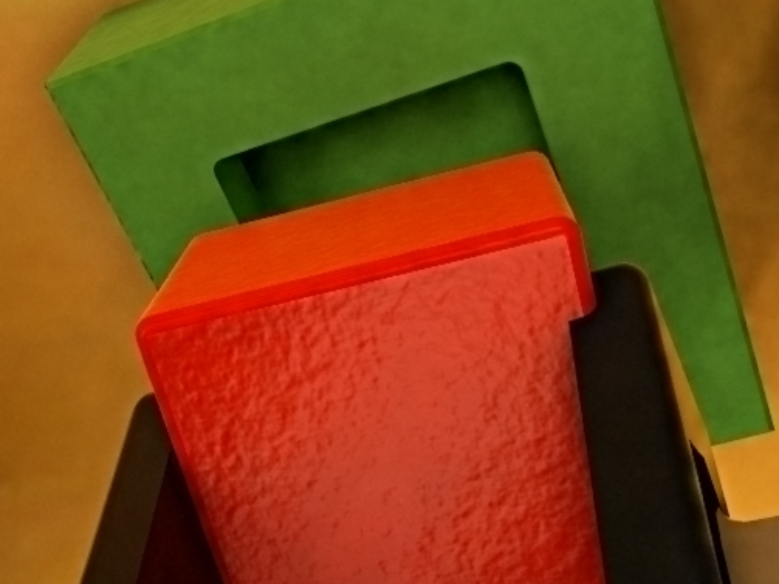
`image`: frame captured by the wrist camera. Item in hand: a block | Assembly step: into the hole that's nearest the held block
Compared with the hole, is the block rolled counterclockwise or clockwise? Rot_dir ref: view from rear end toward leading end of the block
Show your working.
Across its leading end, its midline runs from (239, 393) to (582, 313)
Matched to the hole, that would run from (244, 407) to (578, 298)
So it's rolled about 6° clockwise
Final answer: clockwise

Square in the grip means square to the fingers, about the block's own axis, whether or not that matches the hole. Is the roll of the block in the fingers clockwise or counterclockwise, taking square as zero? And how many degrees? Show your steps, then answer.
Across its leading end, its midline runs from (239, 393) to (582, 313)
Square in the fingers, that would run from (244, 406) to (579, 300)
So it's rolled about 5° clockwise
Final answer: 5 degrees clockwise

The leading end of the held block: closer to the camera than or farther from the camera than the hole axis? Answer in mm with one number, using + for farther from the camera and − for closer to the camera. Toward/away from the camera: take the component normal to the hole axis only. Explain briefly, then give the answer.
Leading end at (407, 354), hole at (414, 247)
Gap along the axis ≈ 22.3 mm
Pushed straight in, it lands at (415, 248)
Its miss has a component of 0.8 px farther from the camera
Scale that way ≈ 7.39 px/mm
Offset = 0.8 / 7.39 = 0.1 mm
Final answer: 0.1

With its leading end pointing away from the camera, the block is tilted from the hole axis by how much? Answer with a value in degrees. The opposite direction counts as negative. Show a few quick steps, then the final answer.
If it were straight, the block would be seen about 34° from end-on
It's seen about 22° from end-on
Its rear end leans 34 - 22 = 12° closer to the camera, so its leading end points farther from the camera
Final answer: 12

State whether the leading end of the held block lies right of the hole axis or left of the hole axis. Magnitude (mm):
0.2 mm right

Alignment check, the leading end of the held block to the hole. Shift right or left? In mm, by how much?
0.2 mm left

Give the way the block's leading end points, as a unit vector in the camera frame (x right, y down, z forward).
[0.06, -0.33, 0.94]

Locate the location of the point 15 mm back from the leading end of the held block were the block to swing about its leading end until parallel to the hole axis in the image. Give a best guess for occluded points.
(400, 447)
